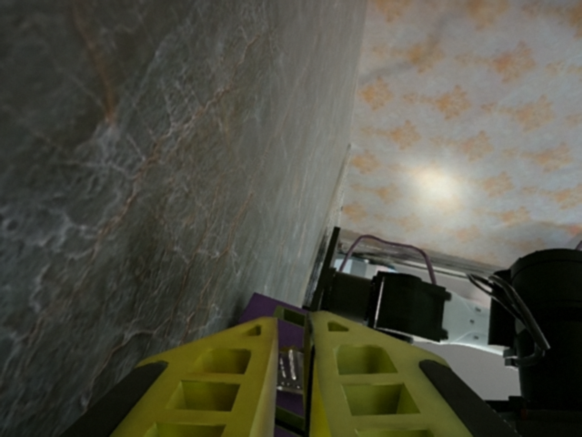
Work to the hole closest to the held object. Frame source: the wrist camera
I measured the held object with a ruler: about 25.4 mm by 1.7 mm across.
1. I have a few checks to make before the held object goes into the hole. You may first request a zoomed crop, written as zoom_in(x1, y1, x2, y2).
zoom_in(200, 237, 400, 437)
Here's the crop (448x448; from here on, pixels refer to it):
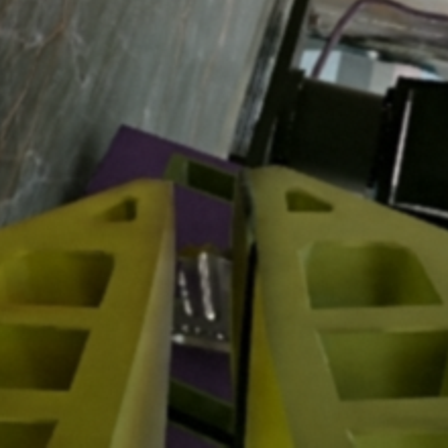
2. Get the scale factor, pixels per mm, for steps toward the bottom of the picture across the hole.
6.7
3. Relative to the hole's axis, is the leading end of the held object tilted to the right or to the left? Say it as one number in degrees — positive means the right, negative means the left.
1
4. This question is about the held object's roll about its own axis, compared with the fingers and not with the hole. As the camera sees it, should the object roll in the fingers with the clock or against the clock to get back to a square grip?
against the clock
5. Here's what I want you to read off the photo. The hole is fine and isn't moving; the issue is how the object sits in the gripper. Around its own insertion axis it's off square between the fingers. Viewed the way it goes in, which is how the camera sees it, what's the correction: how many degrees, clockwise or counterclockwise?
10 degrees counterclockwise
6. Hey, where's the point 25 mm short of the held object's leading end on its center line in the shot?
x=212, y=308
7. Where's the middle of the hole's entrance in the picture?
x=169, y=399
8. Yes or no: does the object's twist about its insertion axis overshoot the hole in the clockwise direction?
No
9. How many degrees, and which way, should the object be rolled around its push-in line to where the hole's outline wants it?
12° clockwise.
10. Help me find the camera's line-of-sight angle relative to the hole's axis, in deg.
13
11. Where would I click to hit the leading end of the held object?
x=215, y=347
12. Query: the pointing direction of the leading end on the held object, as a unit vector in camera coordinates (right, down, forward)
[0.03, 0.64, 0.77]
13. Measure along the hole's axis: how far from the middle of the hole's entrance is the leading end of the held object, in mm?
Hard to tell from nearly end-on: probably 0 to 8 mm. A side view would help.
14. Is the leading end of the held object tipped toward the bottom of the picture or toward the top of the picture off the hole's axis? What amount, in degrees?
4° up
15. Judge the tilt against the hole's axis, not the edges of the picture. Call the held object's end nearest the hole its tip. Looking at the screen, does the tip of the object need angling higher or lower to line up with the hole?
Lower
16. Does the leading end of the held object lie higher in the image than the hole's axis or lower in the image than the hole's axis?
Higher
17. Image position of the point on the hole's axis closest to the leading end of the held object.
x=168, y=397
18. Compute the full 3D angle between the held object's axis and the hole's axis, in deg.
4
